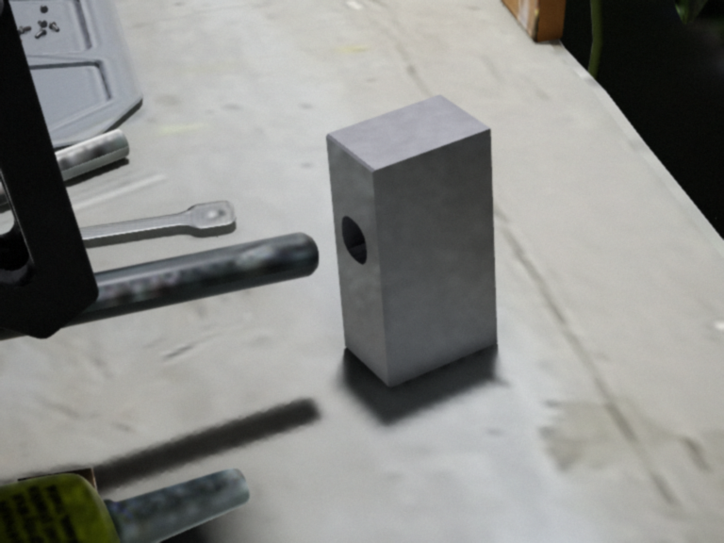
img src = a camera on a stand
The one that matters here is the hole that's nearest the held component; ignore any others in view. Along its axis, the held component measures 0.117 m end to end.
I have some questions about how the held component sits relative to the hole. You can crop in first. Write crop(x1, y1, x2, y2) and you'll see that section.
crop(100, 60, 390, 350)
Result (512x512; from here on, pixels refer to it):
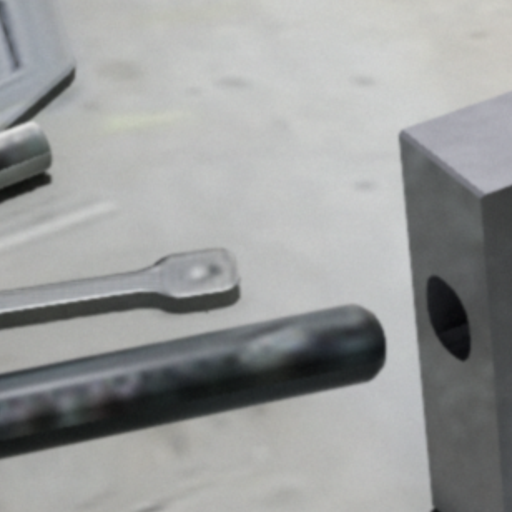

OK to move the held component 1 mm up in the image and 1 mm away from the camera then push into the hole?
No. That move goes the wrong way. Swing the held component's back end 9 degrees down in the image and 4 degrees towards the camera, pivoting on its leading end. Move the held component 1 mm down in the image and 1 mm away from the camera. Then guide it straight in.

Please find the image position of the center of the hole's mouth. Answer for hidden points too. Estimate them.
[448, 318]

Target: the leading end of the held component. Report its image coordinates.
[378, 338]

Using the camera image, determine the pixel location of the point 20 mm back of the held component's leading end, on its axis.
[215, 372]

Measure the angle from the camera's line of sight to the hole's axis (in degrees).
67

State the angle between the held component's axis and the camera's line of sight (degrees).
72

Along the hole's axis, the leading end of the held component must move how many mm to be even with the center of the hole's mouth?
10 mm

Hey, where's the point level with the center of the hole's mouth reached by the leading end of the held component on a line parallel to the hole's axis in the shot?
[447, 312]
